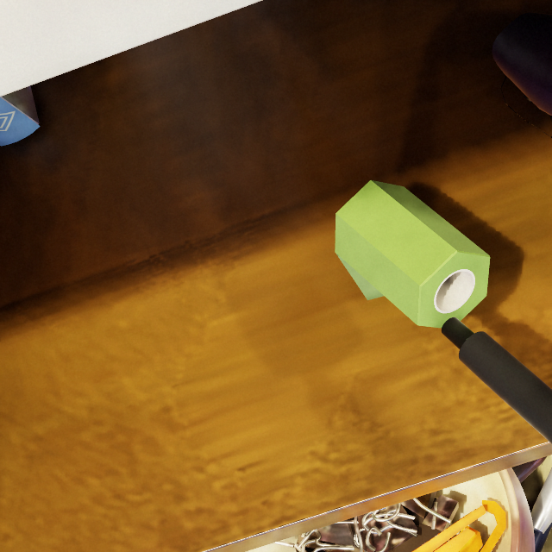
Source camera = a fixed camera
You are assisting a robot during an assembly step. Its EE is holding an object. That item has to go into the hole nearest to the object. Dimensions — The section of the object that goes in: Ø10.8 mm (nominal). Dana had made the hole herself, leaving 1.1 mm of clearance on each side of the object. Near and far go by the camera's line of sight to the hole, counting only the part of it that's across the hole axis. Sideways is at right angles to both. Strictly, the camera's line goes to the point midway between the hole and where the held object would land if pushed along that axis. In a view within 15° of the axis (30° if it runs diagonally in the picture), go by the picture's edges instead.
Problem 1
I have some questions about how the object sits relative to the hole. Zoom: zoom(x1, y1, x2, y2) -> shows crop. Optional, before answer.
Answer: zoom(362, 210, 552, 400)
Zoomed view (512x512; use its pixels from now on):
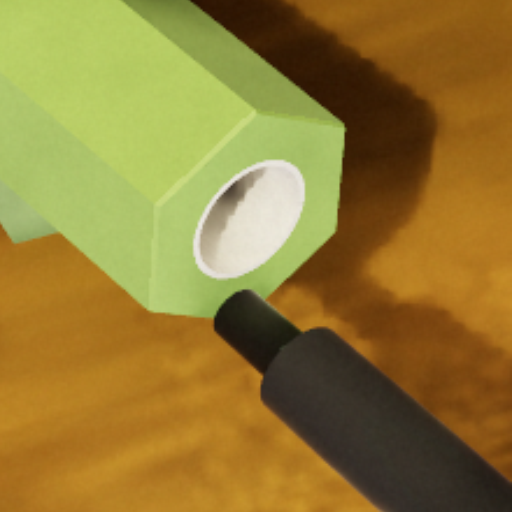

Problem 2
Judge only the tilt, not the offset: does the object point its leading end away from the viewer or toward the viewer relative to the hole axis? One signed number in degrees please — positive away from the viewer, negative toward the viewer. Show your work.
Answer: If it were straight, the object would be seen about 54° from end-on
It's seen about 59° from end-on
Its back end leans 59 - 54 = 5° away from the viewer, so its leading end points toward the viewer
Answer: -5

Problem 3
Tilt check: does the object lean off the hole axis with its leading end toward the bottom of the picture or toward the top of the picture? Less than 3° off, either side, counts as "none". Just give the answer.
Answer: none

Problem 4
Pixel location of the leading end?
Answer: (233, 310)

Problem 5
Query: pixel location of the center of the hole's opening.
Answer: (249, 219)

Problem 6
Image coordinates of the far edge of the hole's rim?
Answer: (277, 244)

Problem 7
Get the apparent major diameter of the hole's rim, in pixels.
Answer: 127 px

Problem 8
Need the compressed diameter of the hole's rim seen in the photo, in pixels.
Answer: 75 px

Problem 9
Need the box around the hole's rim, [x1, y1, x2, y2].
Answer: [199, 165, 299, 273]

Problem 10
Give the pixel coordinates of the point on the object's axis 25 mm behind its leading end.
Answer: (396, 454)

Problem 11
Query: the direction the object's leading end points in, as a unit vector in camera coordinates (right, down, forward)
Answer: [-0.58, -0.55, 0.59]

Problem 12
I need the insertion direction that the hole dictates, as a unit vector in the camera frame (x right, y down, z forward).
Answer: [-0.54, -0.52, 0.66]

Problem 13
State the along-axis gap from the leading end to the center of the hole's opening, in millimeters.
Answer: 3.2 mm

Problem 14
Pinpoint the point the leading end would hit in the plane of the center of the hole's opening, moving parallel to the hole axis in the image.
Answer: (214, 294)

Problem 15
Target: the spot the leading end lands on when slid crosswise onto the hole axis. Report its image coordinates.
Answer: (269, 236)
